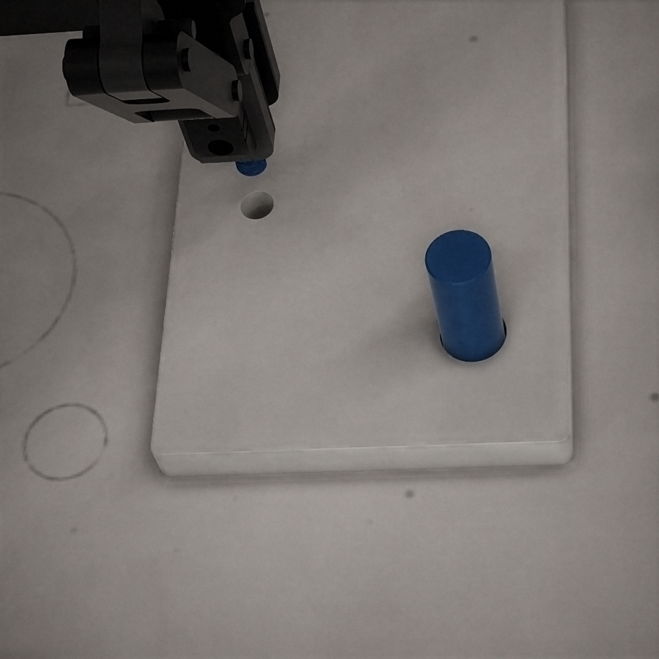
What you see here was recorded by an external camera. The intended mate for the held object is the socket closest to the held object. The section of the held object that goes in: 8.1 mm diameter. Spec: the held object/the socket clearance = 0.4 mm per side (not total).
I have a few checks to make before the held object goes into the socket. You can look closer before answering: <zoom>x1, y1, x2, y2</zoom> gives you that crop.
<zoom>190, 120, 310, 240</zoom>
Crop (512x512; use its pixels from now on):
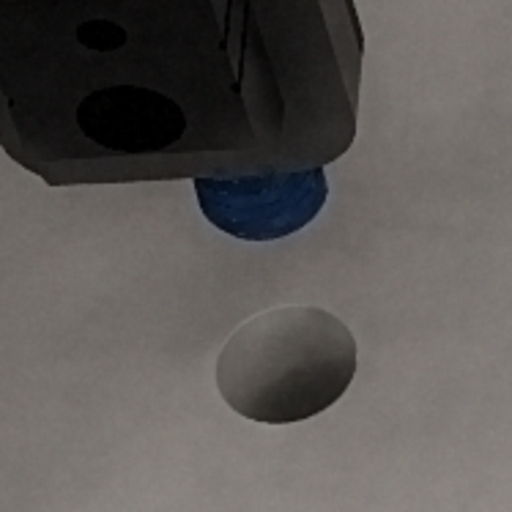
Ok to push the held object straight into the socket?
No. Tilt the held object's upper end 2° left and 3° closer to the camera, pivoting on its bottom. Move the held object 2.0 mm left and 5.8 mm closer to the camera. Then push it straight in.
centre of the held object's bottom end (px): (263,194)
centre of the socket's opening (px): (285,362)
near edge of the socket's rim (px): (303,417)
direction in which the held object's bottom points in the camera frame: [0.14, 0.58, 0.80]
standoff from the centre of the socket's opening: 9.8 mm
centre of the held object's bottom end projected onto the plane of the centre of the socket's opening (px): (292,284)
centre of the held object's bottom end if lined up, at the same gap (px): (256,273)
